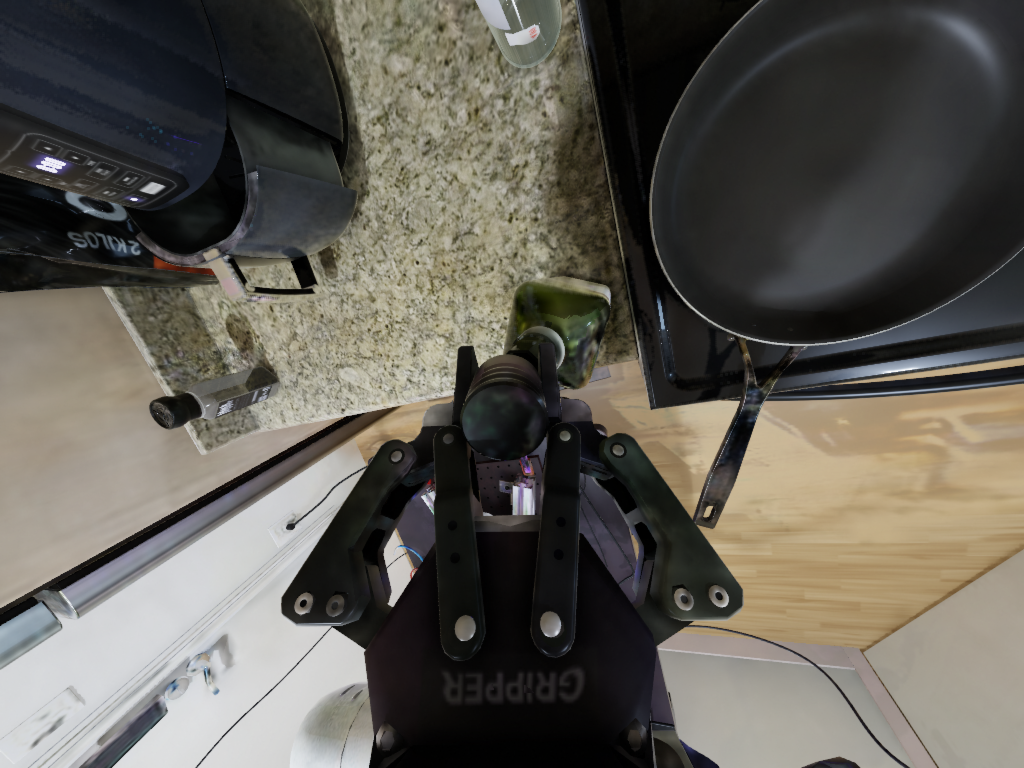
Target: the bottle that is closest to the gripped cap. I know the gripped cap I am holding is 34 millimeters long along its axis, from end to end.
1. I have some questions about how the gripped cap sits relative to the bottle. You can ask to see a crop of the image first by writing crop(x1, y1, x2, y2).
crop(420, 320, 580, 480)
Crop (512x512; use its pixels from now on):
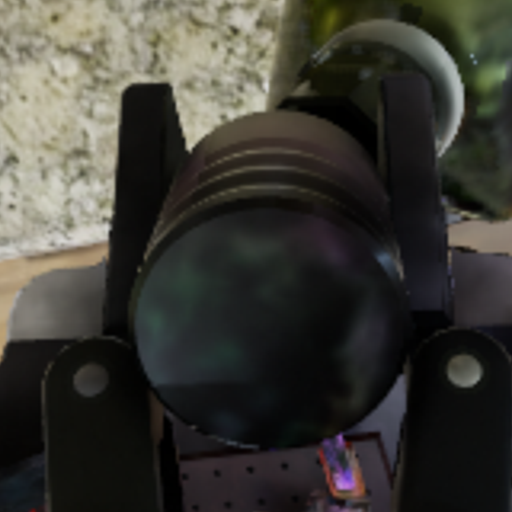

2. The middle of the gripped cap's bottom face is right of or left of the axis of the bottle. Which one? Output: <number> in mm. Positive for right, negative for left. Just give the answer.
0.0

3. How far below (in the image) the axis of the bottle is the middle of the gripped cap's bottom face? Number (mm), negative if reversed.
0.0

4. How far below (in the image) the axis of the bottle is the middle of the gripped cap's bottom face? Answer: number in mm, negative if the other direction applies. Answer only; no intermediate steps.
0.0
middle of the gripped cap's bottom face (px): (279, 217)
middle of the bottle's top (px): (321, 169)
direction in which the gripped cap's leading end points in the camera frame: [0.01, -0.36, 0.93]
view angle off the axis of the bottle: 23°
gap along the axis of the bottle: 23.0 mm
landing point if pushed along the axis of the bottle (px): (321, 169)
